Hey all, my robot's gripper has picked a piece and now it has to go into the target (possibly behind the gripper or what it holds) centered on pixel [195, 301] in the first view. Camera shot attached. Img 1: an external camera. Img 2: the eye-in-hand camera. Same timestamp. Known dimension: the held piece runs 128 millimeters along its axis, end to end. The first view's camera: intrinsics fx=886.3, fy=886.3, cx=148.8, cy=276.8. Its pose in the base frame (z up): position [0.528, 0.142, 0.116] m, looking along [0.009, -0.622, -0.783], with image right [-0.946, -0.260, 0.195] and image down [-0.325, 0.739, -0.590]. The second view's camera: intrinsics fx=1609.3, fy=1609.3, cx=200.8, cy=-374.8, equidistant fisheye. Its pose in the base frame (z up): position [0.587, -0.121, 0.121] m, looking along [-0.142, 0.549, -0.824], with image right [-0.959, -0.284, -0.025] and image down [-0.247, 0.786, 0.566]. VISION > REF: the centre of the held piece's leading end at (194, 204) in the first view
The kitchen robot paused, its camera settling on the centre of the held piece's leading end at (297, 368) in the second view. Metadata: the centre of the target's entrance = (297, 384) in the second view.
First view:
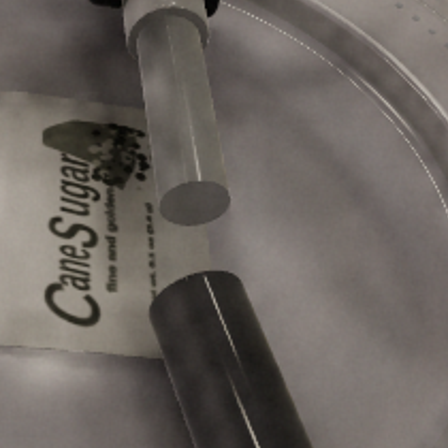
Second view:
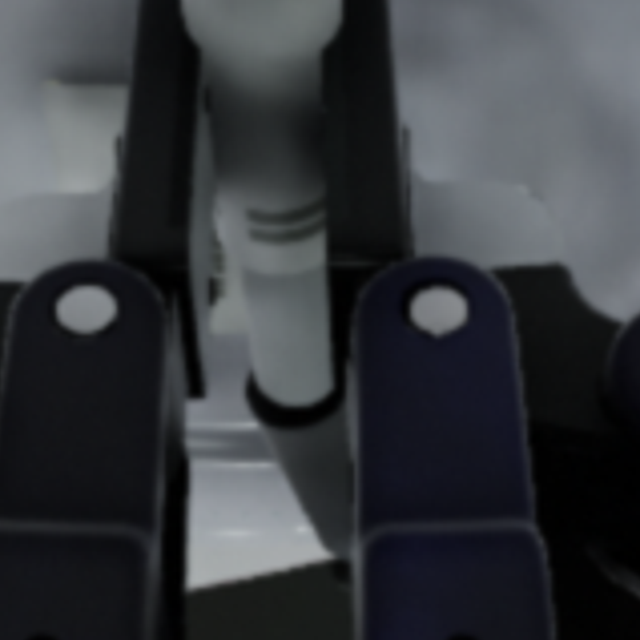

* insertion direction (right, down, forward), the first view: [0.28, 0.77, -0.57]
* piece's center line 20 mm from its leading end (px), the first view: (179, 107)
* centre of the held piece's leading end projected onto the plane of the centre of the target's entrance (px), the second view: (319, 418)
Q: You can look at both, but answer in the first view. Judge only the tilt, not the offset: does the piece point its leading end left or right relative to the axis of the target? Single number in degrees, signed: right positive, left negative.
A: -11
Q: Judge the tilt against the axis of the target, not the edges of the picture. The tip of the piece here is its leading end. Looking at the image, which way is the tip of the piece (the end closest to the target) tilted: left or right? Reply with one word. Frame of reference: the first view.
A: left
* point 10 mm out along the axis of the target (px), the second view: (280, 346)
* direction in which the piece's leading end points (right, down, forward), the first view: [0.10, 0.83, -0.55]
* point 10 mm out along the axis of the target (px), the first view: (175, 249)
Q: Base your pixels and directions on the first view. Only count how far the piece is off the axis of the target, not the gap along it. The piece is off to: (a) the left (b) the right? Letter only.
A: b
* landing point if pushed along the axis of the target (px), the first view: (224, 273)
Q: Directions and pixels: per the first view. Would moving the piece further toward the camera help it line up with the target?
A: No
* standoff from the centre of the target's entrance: 13.5 mm
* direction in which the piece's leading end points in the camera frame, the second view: [0.09, 0.80, 0.59]
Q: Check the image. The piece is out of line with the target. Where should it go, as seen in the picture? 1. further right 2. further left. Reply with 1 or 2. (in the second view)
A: 2
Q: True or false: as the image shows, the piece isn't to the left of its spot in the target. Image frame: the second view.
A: True
